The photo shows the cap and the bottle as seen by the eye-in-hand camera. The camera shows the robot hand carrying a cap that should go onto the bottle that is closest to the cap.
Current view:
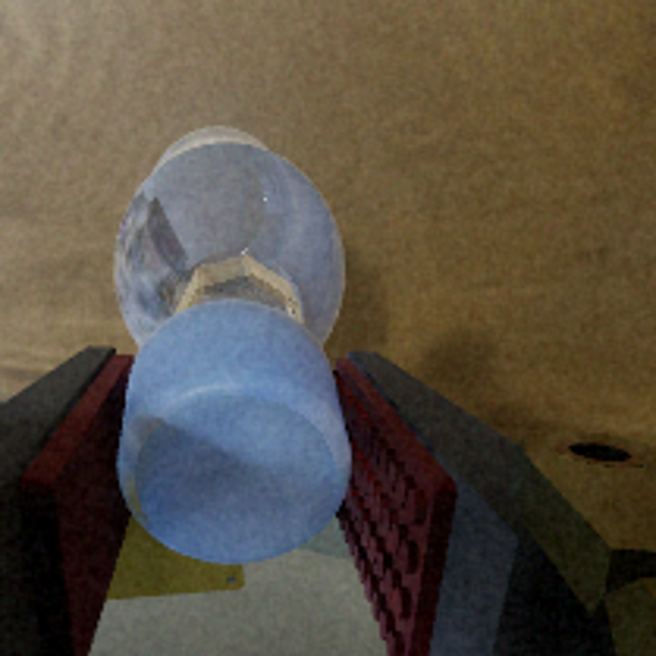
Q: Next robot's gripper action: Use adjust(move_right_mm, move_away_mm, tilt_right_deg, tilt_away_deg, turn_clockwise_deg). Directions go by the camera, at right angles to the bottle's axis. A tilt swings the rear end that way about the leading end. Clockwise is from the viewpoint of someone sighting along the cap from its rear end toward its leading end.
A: adjust(2.5, 0.4, 1, -9, 0)
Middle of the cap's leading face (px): (231, 398)
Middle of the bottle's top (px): (241, 348)
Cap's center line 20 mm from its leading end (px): (235, 474)
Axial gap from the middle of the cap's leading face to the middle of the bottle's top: 26.7 mm
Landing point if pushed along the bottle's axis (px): (228, 347)
